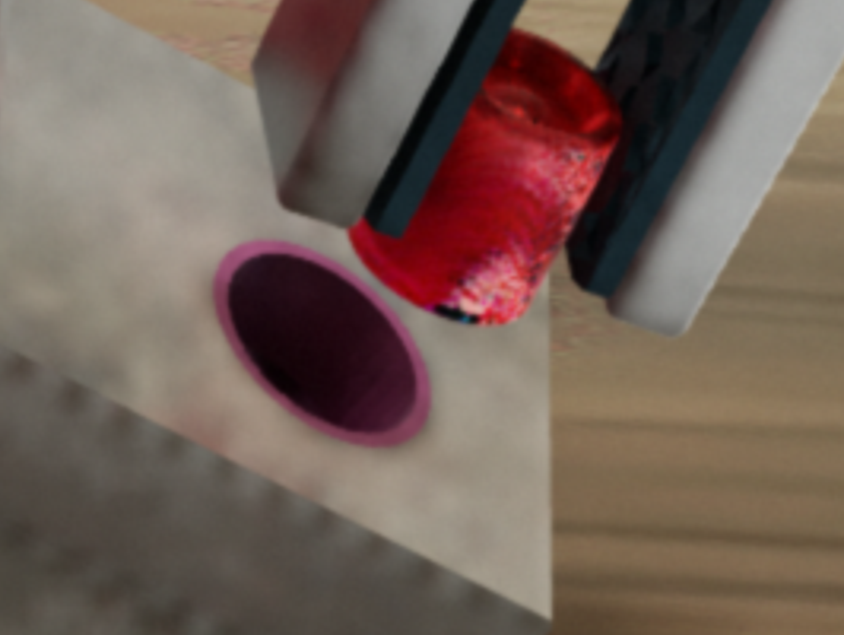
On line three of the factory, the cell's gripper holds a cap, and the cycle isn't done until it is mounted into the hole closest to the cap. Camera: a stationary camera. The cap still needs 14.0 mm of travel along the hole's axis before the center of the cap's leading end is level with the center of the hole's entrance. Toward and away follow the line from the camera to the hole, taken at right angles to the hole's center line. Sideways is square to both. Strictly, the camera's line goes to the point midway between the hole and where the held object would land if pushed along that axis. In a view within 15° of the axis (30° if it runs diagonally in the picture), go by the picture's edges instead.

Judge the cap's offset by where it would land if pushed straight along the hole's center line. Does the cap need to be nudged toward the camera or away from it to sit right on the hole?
Away from it
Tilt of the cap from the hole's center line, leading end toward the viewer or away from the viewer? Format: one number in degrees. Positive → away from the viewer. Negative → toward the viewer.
-3.2
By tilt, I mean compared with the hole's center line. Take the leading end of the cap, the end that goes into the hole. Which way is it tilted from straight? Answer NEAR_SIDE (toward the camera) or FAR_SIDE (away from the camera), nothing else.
NEAR_SIDE
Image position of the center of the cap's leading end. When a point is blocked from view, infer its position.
(436, 261)
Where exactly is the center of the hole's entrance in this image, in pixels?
(323, 342)
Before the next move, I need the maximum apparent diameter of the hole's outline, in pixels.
227 px
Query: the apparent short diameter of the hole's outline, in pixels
128 px
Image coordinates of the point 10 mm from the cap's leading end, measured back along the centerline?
(497, 151)
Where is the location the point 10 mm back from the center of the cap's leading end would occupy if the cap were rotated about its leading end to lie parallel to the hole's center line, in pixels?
(517, 172)
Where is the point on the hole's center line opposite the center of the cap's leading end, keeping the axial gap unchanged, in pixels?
(433, 221)
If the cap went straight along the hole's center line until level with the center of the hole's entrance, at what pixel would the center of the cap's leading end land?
(325, 382)
